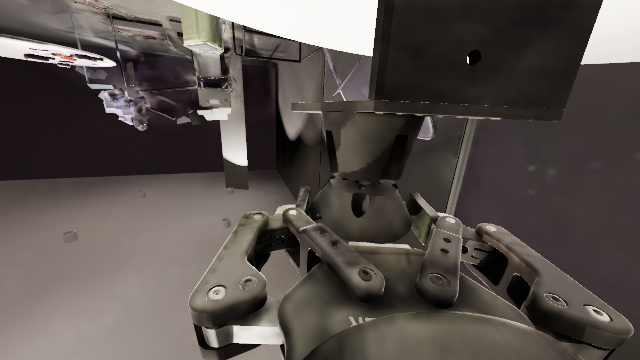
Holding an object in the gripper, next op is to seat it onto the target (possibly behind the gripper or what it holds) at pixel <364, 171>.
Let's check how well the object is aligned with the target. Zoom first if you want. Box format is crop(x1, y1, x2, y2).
crop(290, 100, 440, 250)
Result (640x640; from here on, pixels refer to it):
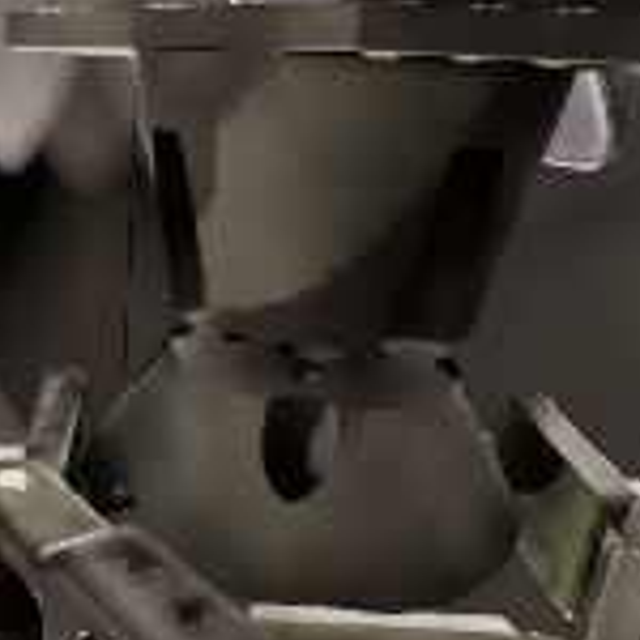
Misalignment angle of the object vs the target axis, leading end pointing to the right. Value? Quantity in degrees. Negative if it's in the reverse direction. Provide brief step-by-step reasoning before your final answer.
Leading end at [311, 346]
20 mm back along its center line: [296, 452]
If it were straight, that would be at [299, 457]
The difference has a component of 3.3 px to the left
At about 5.89 px/mm, that's 3.3 / 5.89 = 0.6 mm
Its tail end leans asin(0.6 / 20) = 2° that way, so its leading end points to the right
Answer: 2
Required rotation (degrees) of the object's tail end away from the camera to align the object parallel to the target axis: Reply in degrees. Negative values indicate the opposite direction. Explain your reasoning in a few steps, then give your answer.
Leading end at [311, 346]
20 mm back along its center line: [296, 452]
If it were straight, that would be at [299, 457]
The difference has a component of 4.3 px further from the camera
At about 2.28 px/mm, that's 4.3 / 2.28 = 1.9 mm
Its tail end leans asin(1.9 / 20) = 5° that way, so its leading end points nearer to the camera
Answer: -5
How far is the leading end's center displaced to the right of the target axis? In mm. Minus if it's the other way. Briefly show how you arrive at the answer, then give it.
Leading end at [311, 346], target at [318, 306]
Gap along the axis ≈ 7.7 mm
Pushed straight on, it lands at [316, 301]
Its miss has a component of 2.5 px to the left
Scale that way ≈ 6.33 px/mm
Offset = 2.5 / 6.33 = 0.4 mm
Answer: -0.4
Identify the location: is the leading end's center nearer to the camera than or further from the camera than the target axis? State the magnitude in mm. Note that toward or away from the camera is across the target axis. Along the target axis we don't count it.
Can't tell exactly from this view: probably between 4.0 mm nearer and 9.0 mm further. I'd look again from closer, or from another side.
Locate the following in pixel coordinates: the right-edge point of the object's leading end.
[464, 366]
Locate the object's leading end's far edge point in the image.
[316, 300]
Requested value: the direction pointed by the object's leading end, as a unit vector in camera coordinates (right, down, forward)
[0.05, -0.92, -0.38]
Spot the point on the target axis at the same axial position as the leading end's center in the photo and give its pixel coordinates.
[313, 352]
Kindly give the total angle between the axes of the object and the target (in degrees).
6°
